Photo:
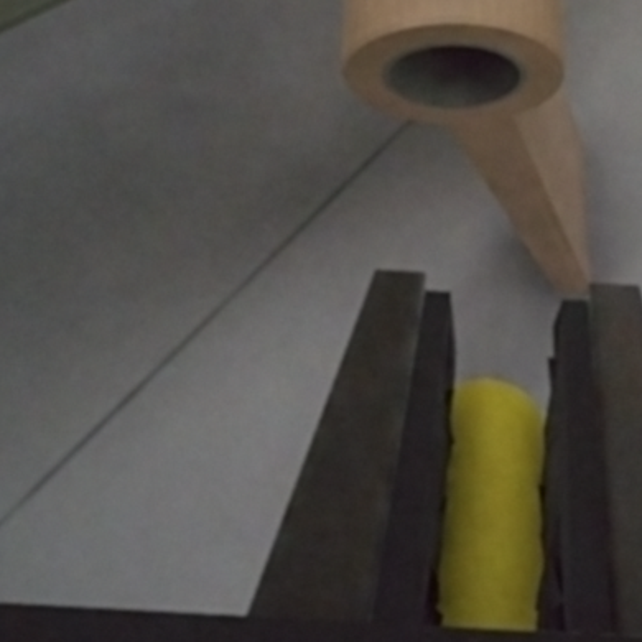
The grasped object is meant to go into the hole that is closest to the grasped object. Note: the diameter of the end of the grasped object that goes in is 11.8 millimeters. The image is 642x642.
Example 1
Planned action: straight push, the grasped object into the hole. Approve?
No. Swing the grasped object's tail end 8 degrees further from the camera, pivoting on its leading end. Move the grasped object 2 mm to the left and 2 mm further from the camera. Then guide it straight in.
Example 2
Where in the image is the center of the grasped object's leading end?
(483, 384)
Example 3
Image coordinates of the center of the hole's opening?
(454, 77)
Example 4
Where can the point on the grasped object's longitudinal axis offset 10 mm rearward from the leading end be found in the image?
(485, 499)
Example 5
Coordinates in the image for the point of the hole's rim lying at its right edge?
(521, 77)
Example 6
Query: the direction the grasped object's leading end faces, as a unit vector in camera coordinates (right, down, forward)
[-0.04, -0.85, 0.53]
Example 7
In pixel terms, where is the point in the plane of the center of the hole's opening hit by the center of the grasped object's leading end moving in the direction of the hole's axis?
(480, 69)
